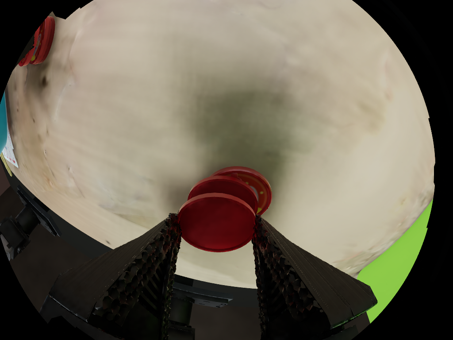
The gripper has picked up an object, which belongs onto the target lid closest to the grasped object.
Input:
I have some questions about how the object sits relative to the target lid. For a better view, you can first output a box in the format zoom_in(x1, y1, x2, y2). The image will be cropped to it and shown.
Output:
zoom_in(170, 170, 300, 300)
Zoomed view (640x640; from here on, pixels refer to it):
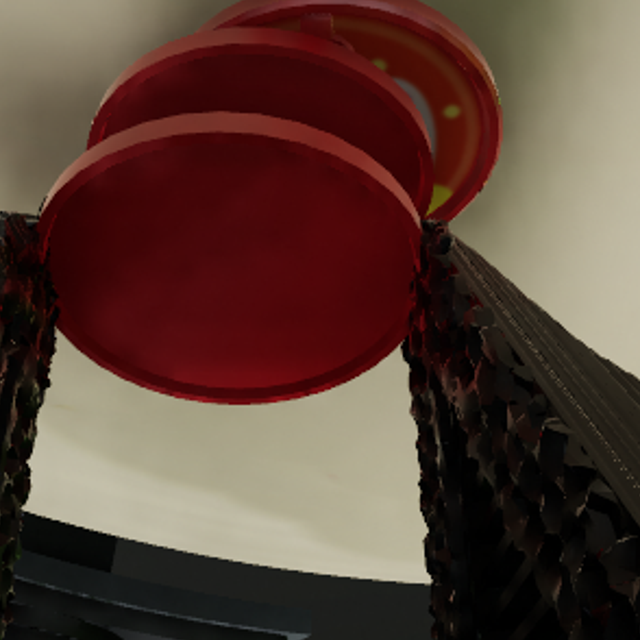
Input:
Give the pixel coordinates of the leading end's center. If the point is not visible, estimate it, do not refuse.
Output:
(230,267)
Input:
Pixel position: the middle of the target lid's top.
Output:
(257,187)
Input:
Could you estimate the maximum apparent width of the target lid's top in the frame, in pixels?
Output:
351
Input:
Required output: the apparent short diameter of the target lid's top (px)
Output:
249
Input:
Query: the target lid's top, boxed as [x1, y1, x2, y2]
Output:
[85, 44, 434, 294]
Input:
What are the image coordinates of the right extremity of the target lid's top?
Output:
(430,207)
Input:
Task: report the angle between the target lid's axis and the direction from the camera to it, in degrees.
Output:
45
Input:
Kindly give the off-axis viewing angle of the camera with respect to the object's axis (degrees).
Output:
46
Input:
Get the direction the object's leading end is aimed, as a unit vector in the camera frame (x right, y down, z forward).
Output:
[-0.01, -0.45, 0.90]
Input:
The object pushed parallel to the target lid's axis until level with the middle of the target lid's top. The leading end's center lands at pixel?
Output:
(242,185)
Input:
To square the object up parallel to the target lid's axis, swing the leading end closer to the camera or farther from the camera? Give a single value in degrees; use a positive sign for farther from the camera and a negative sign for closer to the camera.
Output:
-5
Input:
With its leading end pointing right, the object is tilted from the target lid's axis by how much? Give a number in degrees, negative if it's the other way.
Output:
-3
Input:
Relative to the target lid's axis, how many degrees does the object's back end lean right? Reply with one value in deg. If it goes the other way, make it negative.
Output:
+3
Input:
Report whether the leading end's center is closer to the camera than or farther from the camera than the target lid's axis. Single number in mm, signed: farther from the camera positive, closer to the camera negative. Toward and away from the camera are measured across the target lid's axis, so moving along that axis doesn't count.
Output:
-0.1
